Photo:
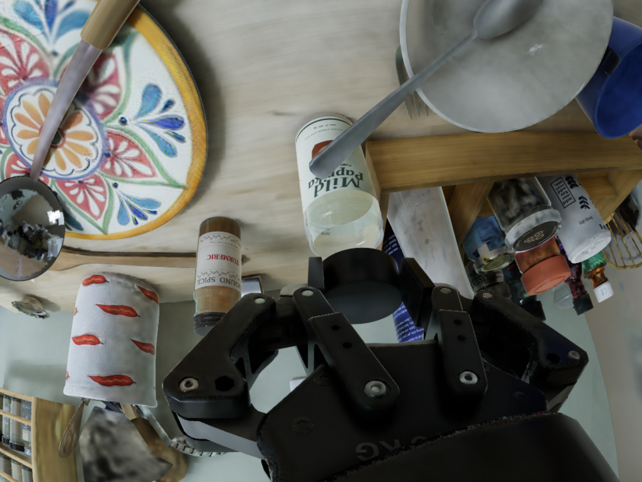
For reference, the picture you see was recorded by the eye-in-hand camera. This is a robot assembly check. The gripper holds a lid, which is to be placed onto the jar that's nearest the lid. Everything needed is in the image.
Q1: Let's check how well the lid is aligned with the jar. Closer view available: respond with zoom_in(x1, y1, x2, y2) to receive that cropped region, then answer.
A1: zoom_in(280, 210, 420, 350)
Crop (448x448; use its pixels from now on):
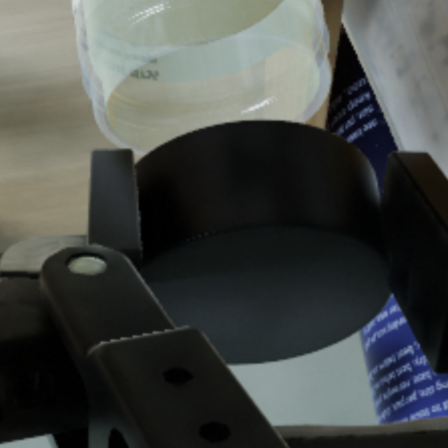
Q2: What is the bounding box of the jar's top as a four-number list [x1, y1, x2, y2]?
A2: [94, 32, 333, 161]
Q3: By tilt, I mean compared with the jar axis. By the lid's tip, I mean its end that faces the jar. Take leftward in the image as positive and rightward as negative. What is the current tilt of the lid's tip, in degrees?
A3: -4°
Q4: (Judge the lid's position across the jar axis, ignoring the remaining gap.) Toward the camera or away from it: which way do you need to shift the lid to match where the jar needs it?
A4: Toward
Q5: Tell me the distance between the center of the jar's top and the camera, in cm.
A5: 17.8 cm
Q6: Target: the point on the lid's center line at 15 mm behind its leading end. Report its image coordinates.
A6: (253,274)
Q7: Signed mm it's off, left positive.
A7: -2.0 mm
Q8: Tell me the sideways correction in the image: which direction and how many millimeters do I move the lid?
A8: Left, 2.0 mm
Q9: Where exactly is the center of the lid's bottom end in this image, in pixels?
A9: (245,205)
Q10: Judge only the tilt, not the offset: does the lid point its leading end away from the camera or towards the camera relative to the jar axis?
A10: away
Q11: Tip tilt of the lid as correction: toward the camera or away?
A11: As correction, the tip should be tilted 11° toward the camera.
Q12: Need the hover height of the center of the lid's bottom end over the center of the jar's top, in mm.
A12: 15.7
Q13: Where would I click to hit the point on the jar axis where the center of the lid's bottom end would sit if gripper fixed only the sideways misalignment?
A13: (229,180)
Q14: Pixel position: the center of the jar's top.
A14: (214,103)
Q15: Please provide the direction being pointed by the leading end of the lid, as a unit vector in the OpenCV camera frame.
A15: [-0.02, -0.74, 0.67]
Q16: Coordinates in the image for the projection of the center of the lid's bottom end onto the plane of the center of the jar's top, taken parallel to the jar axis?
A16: (231,132)
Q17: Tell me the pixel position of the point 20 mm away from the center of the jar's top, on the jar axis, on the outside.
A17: (233,202)
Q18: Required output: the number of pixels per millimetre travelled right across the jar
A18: 5.5
